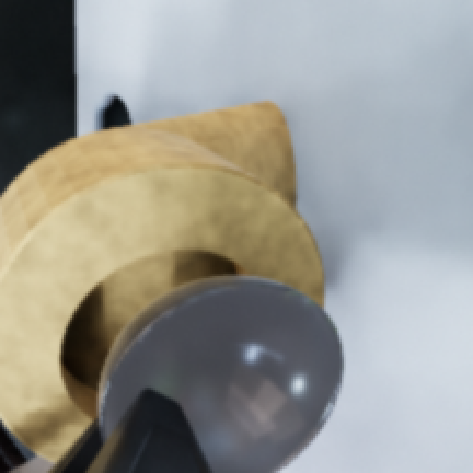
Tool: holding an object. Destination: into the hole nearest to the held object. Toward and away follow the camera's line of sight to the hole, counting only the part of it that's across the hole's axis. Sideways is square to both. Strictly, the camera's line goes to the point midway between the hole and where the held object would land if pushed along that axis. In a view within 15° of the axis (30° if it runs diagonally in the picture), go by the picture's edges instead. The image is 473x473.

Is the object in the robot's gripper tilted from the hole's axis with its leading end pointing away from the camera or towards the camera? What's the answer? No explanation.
away
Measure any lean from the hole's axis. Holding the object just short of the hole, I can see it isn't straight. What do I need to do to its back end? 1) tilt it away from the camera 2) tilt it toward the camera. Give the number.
1
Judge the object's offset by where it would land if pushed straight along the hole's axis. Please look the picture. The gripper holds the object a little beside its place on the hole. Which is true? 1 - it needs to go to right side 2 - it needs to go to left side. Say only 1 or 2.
2
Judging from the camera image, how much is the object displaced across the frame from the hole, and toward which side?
4.3 mm toward the right
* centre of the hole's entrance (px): [171, 352]
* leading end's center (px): [187, 345]
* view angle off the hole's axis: 39°
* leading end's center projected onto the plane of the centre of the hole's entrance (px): [186, 343]
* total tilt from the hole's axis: 5°
